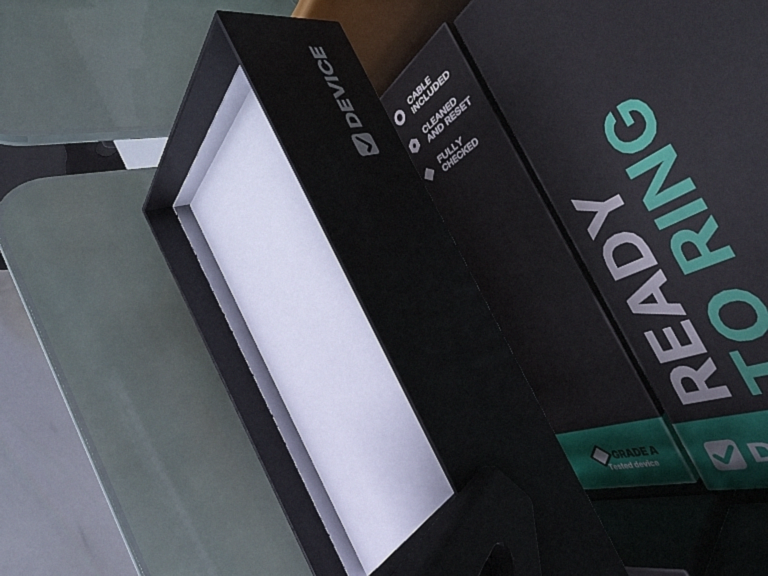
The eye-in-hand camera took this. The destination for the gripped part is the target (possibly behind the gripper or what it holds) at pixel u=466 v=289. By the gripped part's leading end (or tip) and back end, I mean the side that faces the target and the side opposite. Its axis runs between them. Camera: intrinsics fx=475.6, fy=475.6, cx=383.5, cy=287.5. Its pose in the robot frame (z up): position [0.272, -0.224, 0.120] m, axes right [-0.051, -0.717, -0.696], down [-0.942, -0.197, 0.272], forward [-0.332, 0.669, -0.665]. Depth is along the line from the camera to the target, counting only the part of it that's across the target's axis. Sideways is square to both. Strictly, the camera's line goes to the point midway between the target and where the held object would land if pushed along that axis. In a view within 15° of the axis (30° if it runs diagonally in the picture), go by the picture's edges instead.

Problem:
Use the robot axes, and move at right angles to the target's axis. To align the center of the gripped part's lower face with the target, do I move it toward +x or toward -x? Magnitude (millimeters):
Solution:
+x, 5.0 mm
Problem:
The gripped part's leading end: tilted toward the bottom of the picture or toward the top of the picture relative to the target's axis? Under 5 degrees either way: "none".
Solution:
none
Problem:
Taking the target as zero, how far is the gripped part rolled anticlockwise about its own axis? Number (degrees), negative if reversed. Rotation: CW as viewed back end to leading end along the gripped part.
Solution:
-1
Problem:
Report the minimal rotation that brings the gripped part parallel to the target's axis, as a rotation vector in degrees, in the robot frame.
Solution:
[0, 1, 0]
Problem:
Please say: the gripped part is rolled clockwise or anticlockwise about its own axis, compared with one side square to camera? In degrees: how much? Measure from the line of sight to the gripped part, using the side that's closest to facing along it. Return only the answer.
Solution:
clockwise, 5 degrees
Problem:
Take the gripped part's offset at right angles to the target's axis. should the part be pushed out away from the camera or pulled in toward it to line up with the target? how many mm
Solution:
pushed out away from the camera, 8.8 mm
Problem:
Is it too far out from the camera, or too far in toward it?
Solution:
Too far in toward the camera, 8.8 mm.
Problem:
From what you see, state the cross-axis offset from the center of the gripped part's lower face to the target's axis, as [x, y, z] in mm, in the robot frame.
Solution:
[5.0, 14.2, 0.0]
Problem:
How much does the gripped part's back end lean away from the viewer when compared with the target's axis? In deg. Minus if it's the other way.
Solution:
1
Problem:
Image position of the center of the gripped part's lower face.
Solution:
[391, 362]
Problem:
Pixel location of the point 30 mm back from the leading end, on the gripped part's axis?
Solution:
[324, 401]
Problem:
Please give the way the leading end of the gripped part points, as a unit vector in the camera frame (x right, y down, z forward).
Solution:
[0.70, -0.30, 0.65]
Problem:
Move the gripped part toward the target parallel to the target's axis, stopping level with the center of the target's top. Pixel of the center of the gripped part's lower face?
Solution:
[493, 306]
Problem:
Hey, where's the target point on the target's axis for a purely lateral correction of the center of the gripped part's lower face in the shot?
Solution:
[362, 338]
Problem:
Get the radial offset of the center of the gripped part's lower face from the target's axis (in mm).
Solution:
15.0 mm
